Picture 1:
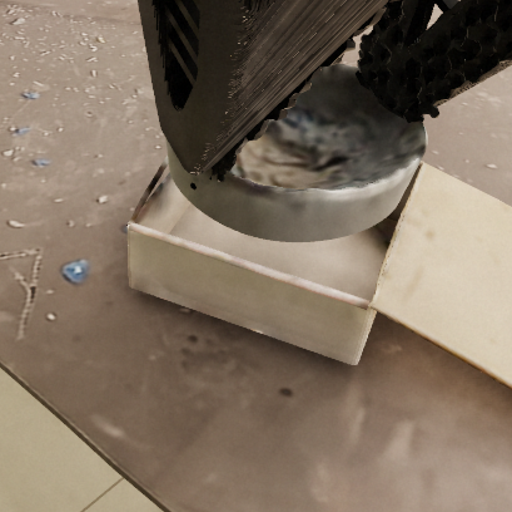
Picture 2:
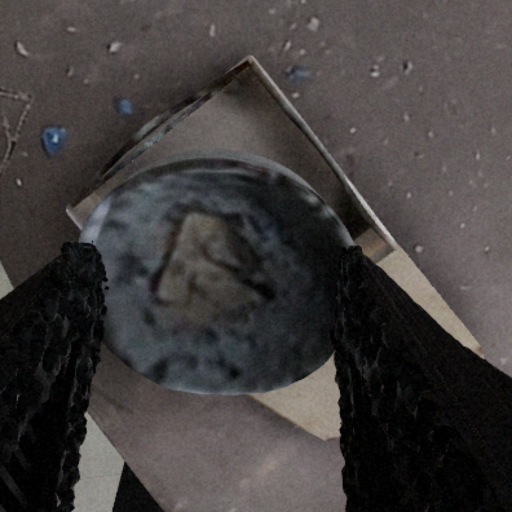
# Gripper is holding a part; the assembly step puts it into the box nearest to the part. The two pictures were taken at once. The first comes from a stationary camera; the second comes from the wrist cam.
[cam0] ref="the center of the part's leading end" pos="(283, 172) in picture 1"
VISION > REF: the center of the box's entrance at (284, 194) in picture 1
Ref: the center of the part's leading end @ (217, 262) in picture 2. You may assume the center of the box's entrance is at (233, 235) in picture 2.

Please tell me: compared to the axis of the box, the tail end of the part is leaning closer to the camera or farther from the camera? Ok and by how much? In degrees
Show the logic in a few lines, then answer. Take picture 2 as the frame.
Leading end at (217, 262)
10 mm back along its center line: (215, 286)
If it were straight, that would be at (214, 285)
The difference has a component of 0.8 px farther from the camera
At about 4.73 px/mm, that's 0.8 / 4.73 = 0.2 mm
Its tail end leans asin(0.2 / 10) = 1° that way, so its leading end points closer to the camera
Answer: farther, 1°
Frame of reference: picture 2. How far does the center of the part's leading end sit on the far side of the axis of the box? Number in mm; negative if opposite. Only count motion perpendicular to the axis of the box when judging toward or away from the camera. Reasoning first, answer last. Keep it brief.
Picture 2: leading end at (217, 262), box at (233, 235)
Picture 1: leading end at (283, 172), box at (284, 194)
Let g be the gap along the axis, d the offset away from picture 2's camera, and s the offset to the right in picture 2
s ≈ -2.8 mm
In picture 2 it looks 5.6 mm out along the axis: 0.4 g + 0.92 d + 0.03 s = 5.6
In picture 1 it looks 4.5 mm out along the axis: 0.8 g - 0.49 d + 0.33 s = 4.5
Solving: g = 8.3 mm, d = 2.6 mm
Answer: +2.6
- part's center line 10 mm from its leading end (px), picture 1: (291, 131)
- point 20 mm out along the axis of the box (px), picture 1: (297, 115)
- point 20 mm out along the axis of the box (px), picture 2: (230, 279)
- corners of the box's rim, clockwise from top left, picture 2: (68, 210), (251, 65), (396, 251), (218, 369)
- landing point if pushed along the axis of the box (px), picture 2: (219, 245)
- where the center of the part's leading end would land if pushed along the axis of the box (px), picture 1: (278, 203)
